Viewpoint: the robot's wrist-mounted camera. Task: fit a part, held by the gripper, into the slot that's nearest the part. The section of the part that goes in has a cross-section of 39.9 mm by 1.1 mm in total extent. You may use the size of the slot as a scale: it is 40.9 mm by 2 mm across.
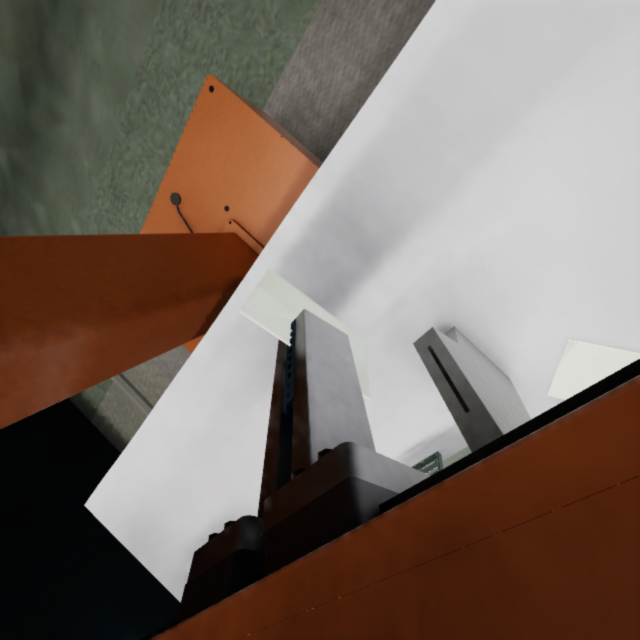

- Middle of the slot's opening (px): x=446, y=375
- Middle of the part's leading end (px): x=368, y=368
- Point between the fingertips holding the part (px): x=313, y=337
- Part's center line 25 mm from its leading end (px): x=326, y=337
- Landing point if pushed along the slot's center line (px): x=414, y=391
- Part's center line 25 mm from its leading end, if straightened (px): x=326, y=347
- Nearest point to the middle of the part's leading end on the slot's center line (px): x=400, y=349

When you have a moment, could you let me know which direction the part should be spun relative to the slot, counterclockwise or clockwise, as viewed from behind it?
Counterclockwise

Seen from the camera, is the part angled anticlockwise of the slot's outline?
No

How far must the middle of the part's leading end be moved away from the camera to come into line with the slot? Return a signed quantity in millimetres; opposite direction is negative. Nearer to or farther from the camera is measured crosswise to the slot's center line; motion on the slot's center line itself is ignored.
-12.5

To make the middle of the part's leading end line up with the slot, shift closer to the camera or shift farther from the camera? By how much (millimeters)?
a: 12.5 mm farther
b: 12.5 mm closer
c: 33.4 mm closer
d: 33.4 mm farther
b

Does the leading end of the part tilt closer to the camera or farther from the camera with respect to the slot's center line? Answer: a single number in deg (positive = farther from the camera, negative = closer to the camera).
-13

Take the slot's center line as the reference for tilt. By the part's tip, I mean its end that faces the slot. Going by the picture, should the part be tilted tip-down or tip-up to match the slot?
tip-up

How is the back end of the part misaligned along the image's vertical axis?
Tilted up

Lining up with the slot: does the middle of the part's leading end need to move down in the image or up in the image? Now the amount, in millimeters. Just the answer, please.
14.1 mm up

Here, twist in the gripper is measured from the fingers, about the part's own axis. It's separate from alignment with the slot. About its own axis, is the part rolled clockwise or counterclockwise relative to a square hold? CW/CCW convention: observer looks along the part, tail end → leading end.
Clockwise
